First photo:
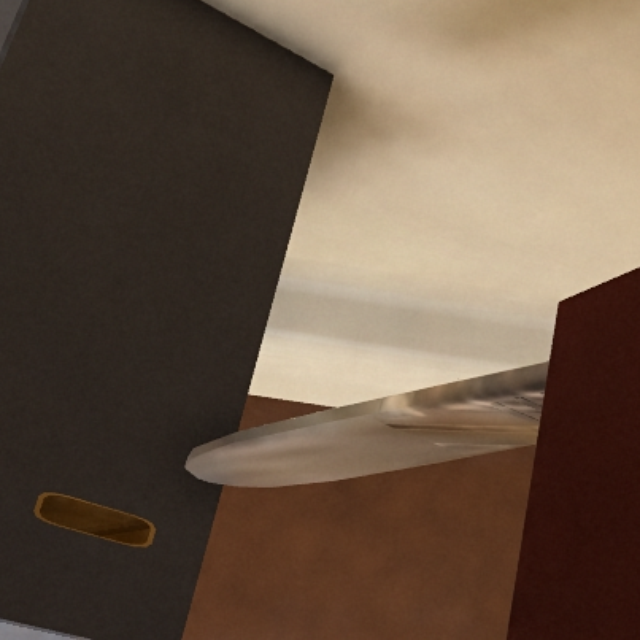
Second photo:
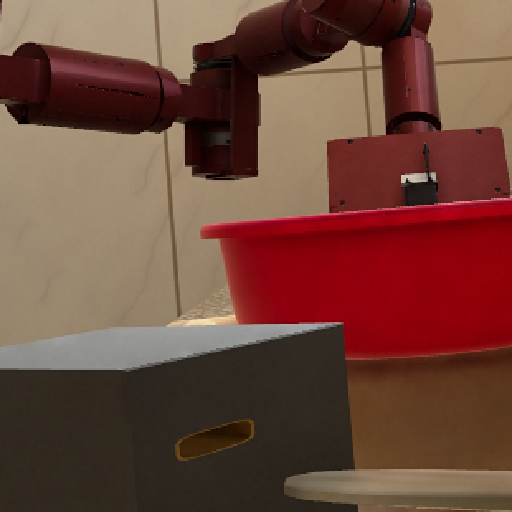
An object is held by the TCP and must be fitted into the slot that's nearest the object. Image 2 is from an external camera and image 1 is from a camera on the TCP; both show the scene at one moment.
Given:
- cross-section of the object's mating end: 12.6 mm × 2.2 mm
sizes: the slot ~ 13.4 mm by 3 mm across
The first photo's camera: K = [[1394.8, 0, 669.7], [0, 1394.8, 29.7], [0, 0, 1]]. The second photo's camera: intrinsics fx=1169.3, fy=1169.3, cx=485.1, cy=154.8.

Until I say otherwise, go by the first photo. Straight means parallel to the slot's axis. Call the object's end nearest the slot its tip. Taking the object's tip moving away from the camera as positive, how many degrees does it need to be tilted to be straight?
-3°
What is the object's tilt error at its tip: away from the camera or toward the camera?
The tip is off by 3° away from the camera.
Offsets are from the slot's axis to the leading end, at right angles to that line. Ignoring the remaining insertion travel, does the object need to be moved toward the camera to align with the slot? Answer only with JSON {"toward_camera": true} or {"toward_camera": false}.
{"toward_camera": true}
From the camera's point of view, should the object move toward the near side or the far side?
Toward the near side.
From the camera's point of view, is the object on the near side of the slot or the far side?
The far side.
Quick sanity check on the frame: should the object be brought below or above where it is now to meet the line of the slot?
Below
